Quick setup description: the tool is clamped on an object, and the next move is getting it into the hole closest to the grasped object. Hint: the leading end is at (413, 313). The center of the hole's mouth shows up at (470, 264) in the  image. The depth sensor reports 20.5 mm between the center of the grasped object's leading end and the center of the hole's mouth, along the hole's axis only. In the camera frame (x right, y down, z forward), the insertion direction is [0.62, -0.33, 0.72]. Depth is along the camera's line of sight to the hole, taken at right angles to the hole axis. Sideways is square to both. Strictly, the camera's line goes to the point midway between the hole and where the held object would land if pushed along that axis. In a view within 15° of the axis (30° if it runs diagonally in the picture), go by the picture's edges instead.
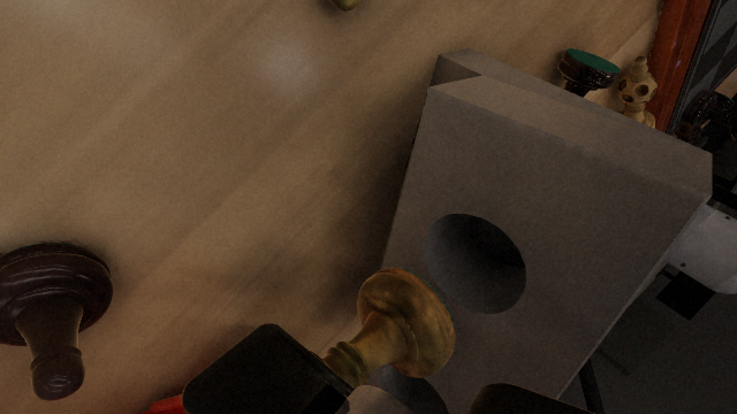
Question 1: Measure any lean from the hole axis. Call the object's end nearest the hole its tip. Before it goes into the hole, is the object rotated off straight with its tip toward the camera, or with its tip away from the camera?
It's rotated with its tip toward the camera.

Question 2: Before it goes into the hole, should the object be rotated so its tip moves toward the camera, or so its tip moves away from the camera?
It should be rotated so its tip moves away from the camera.

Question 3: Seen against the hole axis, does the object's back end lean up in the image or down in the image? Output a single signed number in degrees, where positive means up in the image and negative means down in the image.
5

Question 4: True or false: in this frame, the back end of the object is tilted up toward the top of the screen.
True

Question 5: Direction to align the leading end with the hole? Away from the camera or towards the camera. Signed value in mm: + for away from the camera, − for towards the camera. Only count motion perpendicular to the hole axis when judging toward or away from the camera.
-12

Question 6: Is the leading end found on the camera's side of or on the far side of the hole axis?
Far side

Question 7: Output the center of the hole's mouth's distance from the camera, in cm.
13.1 cm

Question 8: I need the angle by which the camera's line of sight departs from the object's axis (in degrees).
53°

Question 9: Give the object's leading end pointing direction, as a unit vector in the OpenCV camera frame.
[0.70, -0.32, 0.64]

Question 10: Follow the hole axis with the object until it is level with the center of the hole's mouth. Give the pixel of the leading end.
(446, 282)
